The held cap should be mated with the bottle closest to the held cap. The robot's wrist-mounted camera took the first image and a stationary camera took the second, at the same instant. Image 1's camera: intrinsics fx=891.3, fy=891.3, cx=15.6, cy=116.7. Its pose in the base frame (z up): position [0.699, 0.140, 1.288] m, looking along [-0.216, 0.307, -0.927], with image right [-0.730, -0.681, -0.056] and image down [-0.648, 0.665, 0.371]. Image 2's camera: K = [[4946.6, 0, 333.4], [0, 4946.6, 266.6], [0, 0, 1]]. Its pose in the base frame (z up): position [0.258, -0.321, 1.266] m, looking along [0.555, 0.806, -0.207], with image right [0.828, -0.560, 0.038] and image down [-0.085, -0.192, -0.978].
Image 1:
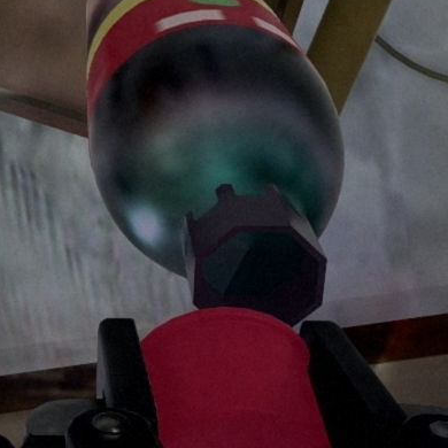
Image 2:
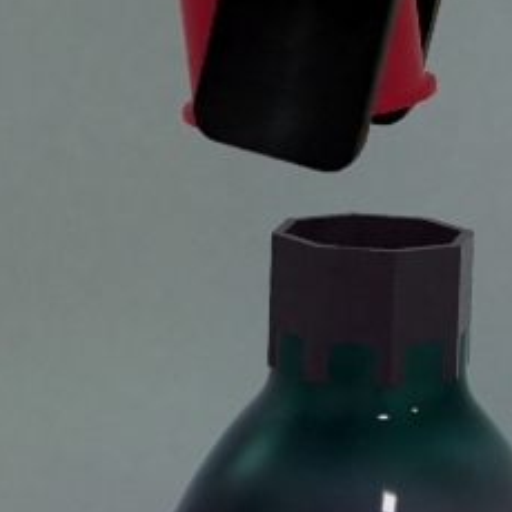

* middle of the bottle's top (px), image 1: (258, 282)
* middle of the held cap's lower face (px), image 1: (217, 374)
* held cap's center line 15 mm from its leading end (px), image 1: (231, 443)
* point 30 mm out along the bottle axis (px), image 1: (296, 386)
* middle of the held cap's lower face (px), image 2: (310, 106)
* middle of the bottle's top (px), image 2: (373, 230)
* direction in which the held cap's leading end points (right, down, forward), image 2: [0.12, 0.98, 0.19]
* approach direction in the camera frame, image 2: [-0.04, 0.98, 0.21]
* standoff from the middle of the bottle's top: 14 mm
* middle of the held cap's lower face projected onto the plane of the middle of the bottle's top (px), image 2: (306, 211)
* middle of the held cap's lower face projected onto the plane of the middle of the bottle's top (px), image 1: (206, 328)
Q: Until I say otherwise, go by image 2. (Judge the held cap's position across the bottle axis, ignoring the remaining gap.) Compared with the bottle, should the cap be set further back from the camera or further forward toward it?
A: Further forward
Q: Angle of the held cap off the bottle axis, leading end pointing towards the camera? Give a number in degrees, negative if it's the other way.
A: +1
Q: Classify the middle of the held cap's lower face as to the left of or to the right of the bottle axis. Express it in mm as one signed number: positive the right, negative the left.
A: -9
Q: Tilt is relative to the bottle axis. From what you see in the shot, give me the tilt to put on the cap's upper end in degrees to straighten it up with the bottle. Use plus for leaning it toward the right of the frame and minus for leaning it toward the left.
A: 9°
